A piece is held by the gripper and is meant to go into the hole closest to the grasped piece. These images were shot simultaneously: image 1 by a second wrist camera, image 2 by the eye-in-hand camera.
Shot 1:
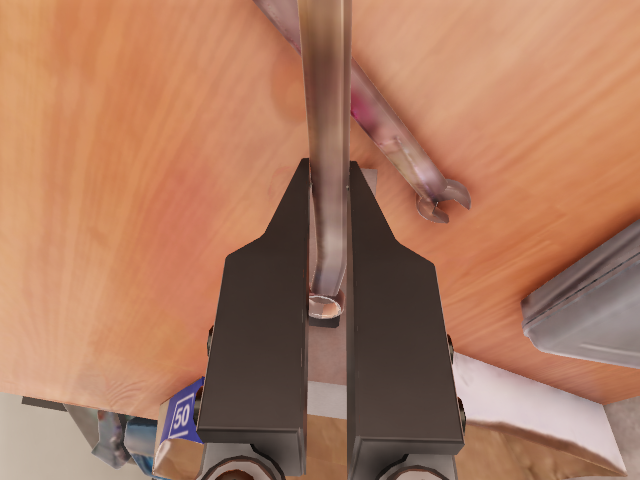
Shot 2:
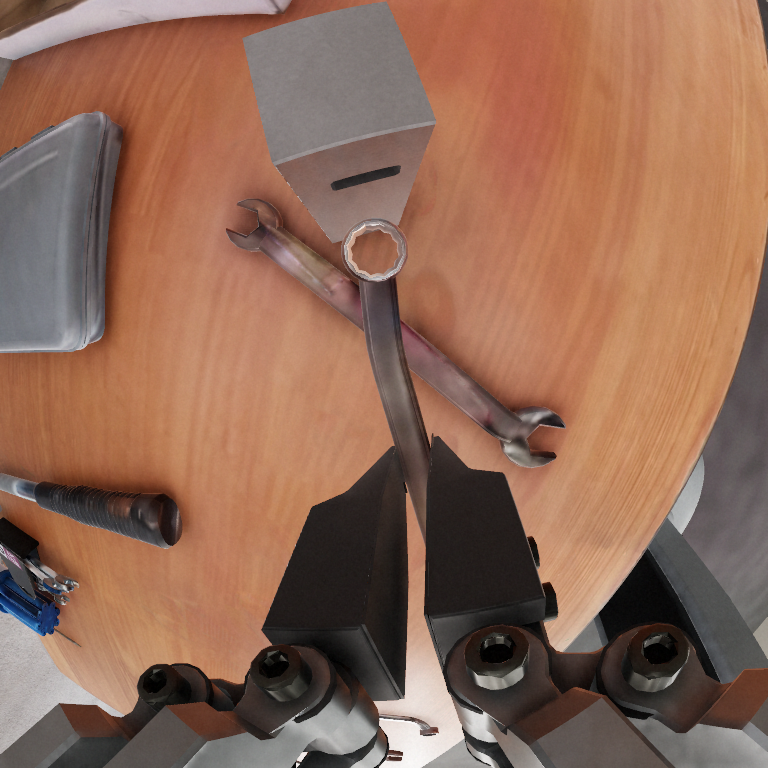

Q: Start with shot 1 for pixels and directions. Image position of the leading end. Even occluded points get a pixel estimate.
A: [321, 312]
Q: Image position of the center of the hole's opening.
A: [315, 316]
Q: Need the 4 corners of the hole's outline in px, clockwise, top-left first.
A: [294, 303], [341, 309], [338, 329], [290, 323]
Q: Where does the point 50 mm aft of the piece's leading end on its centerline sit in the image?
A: [315, 202]
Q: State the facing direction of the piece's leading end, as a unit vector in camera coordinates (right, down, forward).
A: [0.03, 0.62, 0.78]
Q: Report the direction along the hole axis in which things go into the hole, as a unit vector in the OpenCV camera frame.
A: [0.03, 0.62, 0.78]
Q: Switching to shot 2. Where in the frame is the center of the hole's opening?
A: [365, 177]
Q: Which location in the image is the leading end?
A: [365, 220]
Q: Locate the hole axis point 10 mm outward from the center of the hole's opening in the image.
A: [377, 217]
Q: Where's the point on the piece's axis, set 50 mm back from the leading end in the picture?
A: [424, 435]
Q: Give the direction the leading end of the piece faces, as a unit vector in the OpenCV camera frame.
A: [-0.27, -0.94, -0.23]
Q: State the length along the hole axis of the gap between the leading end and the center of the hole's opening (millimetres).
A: 11 mm
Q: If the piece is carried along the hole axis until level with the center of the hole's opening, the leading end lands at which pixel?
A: [352, 175]
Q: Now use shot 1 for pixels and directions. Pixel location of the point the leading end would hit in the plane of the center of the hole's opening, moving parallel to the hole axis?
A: [322, 328]
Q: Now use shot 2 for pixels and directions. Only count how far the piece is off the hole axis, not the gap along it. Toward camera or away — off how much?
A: 5 mm toward the camera.
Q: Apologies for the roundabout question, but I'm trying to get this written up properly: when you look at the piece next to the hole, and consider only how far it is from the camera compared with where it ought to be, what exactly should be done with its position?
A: Move it farther from the camera
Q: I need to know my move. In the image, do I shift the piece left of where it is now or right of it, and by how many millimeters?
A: Right of it, 3 mm
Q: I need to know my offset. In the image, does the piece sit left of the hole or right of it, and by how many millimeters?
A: Left of it, 3 mm
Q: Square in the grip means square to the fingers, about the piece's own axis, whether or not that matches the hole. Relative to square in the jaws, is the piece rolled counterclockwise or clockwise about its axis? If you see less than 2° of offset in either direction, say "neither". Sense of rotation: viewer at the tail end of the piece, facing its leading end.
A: clockwise
